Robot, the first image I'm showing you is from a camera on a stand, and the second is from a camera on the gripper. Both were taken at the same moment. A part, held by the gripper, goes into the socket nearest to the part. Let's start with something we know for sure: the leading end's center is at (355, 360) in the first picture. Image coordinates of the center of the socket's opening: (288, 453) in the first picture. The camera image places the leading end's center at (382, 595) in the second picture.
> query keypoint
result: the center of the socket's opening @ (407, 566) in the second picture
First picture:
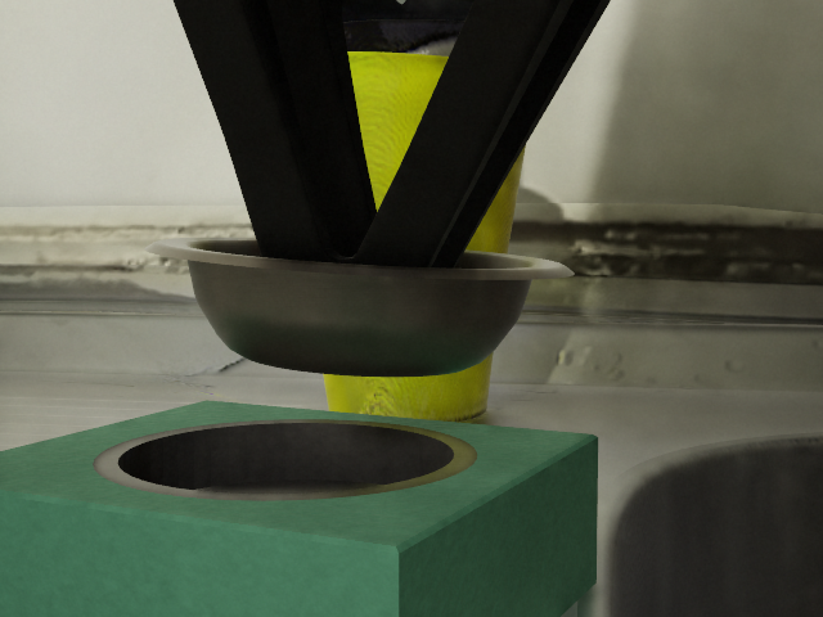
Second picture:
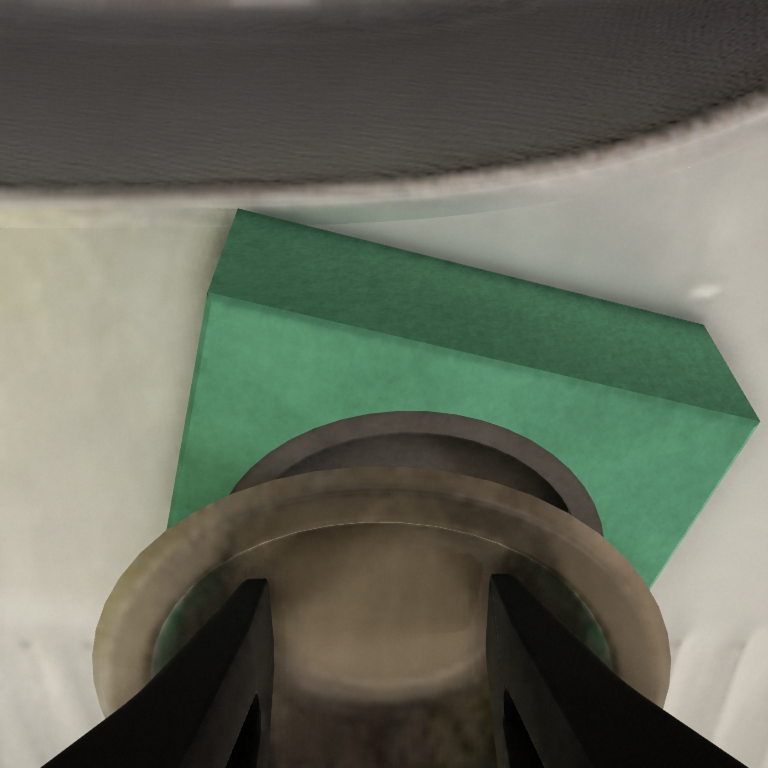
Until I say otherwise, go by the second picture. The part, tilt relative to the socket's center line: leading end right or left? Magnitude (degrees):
0 degrees

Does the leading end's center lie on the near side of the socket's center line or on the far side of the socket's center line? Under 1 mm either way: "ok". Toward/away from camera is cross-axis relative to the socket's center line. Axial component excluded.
Near side

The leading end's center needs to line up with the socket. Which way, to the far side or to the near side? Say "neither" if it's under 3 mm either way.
Far side

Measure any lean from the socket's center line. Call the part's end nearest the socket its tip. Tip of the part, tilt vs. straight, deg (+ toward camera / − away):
-4°

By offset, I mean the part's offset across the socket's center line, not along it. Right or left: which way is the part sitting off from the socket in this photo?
left
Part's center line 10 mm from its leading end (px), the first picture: (359, 300)
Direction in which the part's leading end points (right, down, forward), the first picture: [-0.06, 0.99, 0.10]
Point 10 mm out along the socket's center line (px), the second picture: (409, 616)
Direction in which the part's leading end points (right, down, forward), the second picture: [0.00, -0.52, 0.86]
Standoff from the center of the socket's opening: 15 mm
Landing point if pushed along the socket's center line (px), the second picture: (382, 518)
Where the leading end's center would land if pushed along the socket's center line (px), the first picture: (356, 451)

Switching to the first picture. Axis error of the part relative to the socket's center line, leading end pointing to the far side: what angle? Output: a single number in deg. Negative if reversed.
1
